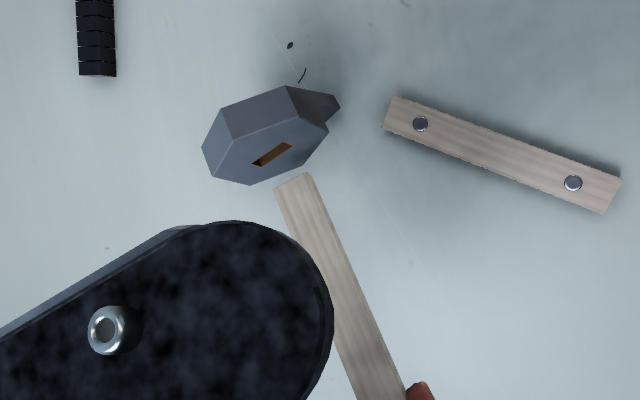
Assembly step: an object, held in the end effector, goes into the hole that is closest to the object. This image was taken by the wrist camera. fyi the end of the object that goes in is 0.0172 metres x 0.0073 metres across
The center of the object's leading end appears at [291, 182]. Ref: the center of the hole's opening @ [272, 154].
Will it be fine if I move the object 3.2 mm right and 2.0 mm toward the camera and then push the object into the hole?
Not yet. That move goes the wrong way. Roll the object 11° counterclockwise, as seen from its back end. Move the object 3.2 mm left and 2.0 mm toward the camera. Then slide it straight in.
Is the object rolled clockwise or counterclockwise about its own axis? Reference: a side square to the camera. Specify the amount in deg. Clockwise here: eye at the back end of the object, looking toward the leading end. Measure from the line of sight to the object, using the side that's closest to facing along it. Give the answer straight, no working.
counterclockwise, 13°
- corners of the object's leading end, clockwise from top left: [271, 189], [306, 170], [311, 175], [278, 193]
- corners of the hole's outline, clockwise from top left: [251, 163], [283, 141], [292, 145], [261, 166]
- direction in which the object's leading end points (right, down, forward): [-0.38, -0.87, 0.32]
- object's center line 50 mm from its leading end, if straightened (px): [338, 288]
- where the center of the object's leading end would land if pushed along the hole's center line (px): [279, 153]
